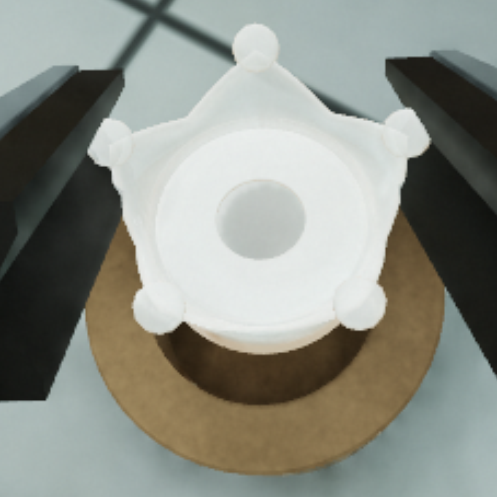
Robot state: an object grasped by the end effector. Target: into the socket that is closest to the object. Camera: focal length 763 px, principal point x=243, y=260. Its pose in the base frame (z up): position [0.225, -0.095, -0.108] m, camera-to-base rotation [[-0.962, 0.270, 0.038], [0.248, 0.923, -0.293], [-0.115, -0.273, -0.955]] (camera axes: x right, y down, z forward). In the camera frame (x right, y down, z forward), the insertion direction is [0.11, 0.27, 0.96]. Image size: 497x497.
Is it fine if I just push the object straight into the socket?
No. Tilt the object's rear end 5° left and 4° toward the camera, pivoting on its lower end. Shift the object 2.9 mm left and 3.7 mm toward the camera. Then guide it straight in.

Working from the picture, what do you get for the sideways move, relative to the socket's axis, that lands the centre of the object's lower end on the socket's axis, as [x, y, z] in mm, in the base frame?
[2.6, 3.8, 0.0]

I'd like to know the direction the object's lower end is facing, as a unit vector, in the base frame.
[0.08, 0.07, -0.99]

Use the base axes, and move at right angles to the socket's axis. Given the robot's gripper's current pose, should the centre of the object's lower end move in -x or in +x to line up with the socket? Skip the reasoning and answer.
+x

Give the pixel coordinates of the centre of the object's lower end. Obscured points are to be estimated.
x=263, y=251

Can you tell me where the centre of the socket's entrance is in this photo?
x=259, y=287

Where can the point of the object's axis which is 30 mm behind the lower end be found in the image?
x=256, y=177

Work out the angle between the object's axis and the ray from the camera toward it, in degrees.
21°

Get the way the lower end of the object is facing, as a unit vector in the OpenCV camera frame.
[0.06, 0.35, 0.93]

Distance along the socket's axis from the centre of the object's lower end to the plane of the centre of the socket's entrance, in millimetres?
Can't tell exactly when looking along the axis: about 0 to 16 mm. A side view would settle it.

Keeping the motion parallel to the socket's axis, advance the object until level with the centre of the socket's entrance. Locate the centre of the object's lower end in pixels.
x=267, y=265
